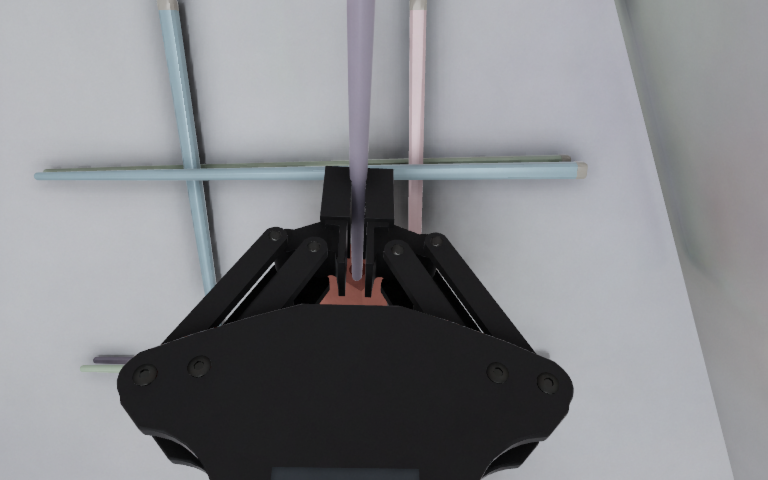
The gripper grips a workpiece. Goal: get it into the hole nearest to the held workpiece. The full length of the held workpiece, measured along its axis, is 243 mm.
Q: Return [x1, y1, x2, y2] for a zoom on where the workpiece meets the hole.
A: [300, 210, 400, 310]
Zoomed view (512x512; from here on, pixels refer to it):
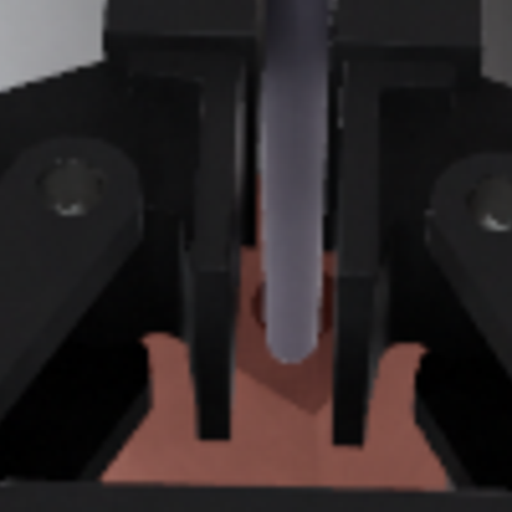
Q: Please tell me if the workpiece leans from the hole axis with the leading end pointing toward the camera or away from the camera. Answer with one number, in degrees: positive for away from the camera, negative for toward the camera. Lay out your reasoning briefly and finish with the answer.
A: Leading end at (291, 348)
30 mm back along its center line: (295, 67)
If it were straight, that would be at (264, 67)
The difference has a component of 2.8 px toward the camera
At about 12.39 px/mm, that's 2.8 / 12.39 = 0.2 mm
Its back end leans asin(0.2 / 30) = 0° that way
Answer: 0
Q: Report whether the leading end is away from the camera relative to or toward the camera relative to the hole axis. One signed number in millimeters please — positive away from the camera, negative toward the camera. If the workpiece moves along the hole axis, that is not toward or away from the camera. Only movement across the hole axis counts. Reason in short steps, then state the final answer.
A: Leading end at (291, 348), hole at (298, 303)
Gap along the axis ≈ 2.1 mm
Pushed straight in, it lands at (293, 365)
Its miss has a component of 61.5 px toward the camera
Scale that way ≈ 11.5 px/mm
Offset = 61.5 / 11.5 = 5.3 mm
Answer: -5.3
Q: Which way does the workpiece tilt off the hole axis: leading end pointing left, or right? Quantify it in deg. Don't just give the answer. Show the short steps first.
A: Leading end at (291, 348)
30 mm back along its center line: (295, 67)
If it were straight, that would be at (264, 67)
The difference has a component of 31.4 px right
At about 16.49 px/mm, that's 31.4 / 16.49 = 1.9 mm
Its back end leans asin(1.9 / 30) = 4° that way, so its leading end points left
Answer: Left, 4°
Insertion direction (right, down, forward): [0.01, 0.63, 0.78]
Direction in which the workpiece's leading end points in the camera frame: [-0.05, 0.63, 0.78]
